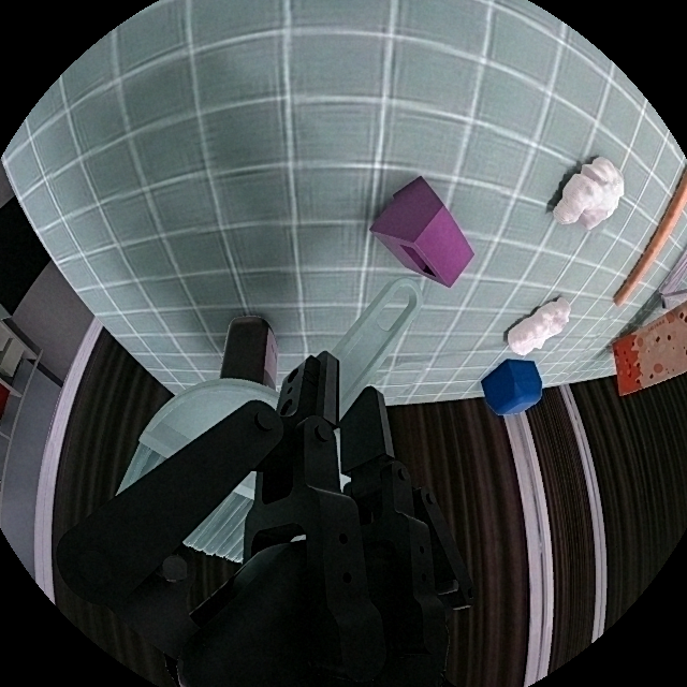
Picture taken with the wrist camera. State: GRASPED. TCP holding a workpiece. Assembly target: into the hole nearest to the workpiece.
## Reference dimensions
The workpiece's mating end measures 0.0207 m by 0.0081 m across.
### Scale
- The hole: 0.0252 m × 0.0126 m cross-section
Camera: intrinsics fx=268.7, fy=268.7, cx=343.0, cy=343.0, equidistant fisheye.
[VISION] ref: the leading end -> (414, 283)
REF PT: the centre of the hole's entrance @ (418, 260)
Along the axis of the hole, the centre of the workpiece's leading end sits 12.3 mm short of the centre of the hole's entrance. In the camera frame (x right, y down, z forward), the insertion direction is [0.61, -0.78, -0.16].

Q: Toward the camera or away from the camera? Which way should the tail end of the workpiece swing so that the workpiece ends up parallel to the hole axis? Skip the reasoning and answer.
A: away

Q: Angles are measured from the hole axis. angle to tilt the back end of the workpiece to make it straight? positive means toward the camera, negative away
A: -13°

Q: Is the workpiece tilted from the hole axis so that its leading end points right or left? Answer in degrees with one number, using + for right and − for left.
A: -1

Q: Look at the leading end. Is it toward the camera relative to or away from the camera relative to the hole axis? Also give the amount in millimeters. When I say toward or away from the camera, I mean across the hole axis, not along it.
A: Unclear from this view: probably between 15.0 mm toward and 5.0 mm toward. I'd look again from closer, or from another side.

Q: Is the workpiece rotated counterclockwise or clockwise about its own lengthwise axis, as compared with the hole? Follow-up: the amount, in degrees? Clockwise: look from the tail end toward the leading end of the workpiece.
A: counterclockwise, 14 deg

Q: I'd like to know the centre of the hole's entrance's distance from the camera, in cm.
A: 14.4 cm

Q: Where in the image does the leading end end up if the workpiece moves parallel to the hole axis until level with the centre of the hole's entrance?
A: (428, 264)

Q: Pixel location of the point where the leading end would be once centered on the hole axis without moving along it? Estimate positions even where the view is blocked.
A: (404, 278)

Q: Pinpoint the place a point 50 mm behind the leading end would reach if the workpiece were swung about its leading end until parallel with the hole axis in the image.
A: (351, 362)
